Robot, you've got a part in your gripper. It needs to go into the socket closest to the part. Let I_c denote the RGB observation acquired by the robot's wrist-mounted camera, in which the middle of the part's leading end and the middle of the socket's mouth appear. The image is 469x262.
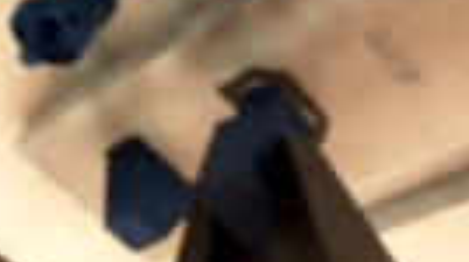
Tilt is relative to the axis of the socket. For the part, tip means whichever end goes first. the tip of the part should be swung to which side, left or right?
left

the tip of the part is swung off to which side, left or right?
right

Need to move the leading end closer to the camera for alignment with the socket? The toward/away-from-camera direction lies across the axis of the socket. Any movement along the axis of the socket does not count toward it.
No

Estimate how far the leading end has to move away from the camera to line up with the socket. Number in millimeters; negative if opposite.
2

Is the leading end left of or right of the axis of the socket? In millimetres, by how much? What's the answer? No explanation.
Right, 1 mm

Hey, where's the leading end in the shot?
[282, 114]

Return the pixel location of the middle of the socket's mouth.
[279, 112]

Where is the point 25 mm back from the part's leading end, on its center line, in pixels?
[257, 214]

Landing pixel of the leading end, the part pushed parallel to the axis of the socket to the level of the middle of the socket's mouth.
[284, 104]

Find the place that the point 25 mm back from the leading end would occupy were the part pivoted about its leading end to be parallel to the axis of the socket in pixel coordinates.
[264, 213]
